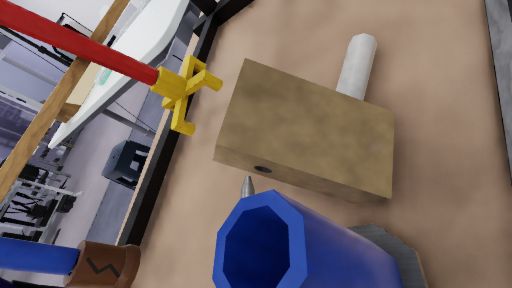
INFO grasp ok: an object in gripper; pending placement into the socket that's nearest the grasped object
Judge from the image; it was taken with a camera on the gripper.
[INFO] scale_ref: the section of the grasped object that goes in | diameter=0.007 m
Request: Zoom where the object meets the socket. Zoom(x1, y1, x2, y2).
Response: zoom(200, 130, 300, 230)
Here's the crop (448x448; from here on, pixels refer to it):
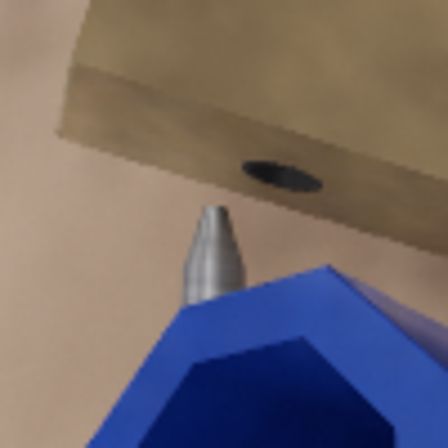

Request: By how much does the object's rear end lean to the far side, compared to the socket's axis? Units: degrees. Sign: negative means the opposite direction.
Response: 3.0

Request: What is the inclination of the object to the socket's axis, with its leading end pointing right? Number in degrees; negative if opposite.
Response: -13.9

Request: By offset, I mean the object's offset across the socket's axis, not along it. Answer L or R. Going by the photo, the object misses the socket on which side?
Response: L

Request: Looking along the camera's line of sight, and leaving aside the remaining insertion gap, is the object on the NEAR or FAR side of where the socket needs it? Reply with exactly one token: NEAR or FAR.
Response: FAR

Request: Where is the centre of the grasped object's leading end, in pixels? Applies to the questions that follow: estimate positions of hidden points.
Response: (215, 207)

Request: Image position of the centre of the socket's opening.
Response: (282, 177)

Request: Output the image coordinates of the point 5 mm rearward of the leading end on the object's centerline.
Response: (214, 252)

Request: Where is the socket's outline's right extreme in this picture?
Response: (316, 186)

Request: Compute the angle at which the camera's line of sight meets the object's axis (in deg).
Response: 79.0

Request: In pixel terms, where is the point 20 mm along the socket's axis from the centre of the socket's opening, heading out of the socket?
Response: (235, 363)

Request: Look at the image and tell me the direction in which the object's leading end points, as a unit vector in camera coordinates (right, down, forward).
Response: [0.01, -0.95, 0.32]

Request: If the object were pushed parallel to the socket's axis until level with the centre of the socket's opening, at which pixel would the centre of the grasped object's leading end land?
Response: (222, 182)

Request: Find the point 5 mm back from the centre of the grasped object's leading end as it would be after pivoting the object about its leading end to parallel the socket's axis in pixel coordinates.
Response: (203, 250)
